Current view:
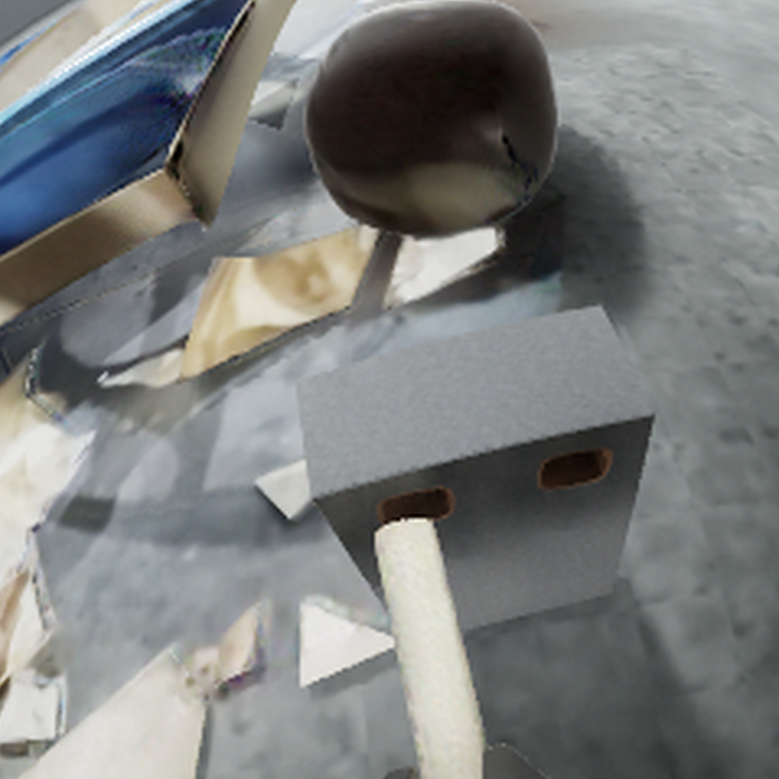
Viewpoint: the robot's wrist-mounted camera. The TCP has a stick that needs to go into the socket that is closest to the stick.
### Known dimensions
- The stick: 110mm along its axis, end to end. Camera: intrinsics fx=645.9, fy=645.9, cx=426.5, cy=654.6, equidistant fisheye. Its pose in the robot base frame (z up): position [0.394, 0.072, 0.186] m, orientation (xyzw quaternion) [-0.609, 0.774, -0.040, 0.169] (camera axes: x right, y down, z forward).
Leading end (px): (403, 529)
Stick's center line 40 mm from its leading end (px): (449, 739)
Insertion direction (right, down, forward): [-0.20, -0.93, 0.31]
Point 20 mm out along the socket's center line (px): (437, 600)
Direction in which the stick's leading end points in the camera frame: [-0.20, -0.92, 0.33]
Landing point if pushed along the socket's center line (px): (397, 501)
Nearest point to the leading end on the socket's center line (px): (422, 536)

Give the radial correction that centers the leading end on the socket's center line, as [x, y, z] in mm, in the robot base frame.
[0.0, -2.6, -4.5]

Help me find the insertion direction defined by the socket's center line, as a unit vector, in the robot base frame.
[1.00, 0.00, 0.00]

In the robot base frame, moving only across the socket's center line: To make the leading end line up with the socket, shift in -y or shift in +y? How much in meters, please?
-y, 0.003 m

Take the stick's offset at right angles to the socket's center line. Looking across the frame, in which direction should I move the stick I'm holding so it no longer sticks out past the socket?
To the right.

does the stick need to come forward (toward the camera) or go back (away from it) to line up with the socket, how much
back, 4 mm

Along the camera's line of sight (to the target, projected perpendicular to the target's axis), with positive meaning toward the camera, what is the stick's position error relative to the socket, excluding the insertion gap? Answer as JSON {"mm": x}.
{"mm": 4}

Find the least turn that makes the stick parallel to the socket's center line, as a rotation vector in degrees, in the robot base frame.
[0, -1, 0]
